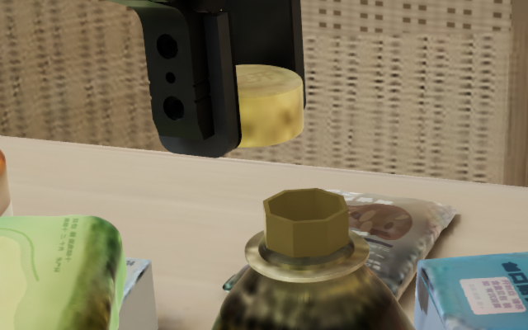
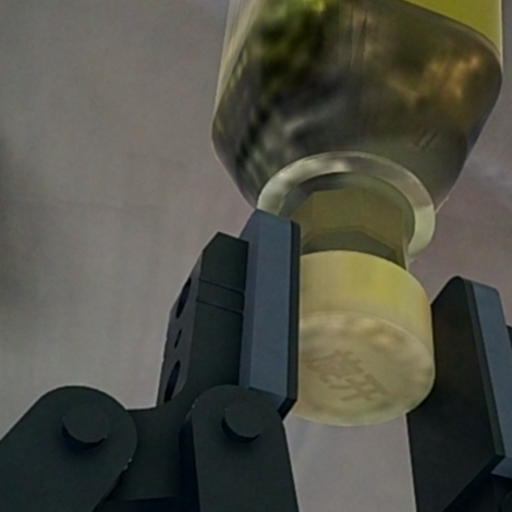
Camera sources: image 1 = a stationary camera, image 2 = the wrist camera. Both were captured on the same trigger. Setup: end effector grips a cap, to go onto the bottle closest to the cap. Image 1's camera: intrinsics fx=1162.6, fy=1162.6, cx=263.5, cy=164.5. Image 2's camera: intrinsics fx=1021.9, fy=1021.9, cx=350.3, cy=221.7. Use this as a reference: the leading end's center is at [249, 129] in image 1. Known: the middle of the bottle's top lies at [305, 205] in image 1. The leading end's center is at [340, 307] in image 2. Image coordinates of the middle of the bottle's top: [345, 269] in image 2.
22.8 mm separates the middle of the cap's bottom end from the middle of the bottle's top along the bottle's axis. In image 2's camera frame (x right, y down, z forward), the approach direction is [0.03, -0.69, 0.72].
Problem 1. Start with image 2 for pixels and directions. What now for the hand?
Shift the cap 14.9 mm to the far side. Then slide it straight on.
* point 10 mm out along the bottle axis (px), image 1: [304, 172]
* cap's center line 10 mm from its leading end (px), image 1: [249, 94]
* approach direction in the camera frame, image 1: [0.03, 0.93, 0.38]
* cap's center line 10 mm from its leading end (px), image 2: [338, 355]
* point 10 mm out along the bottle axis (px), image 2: [344, 308]
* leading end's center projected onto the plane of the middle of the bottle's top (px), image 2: [345, 213]
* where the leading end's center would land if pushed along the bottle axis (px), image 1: [252, 205]
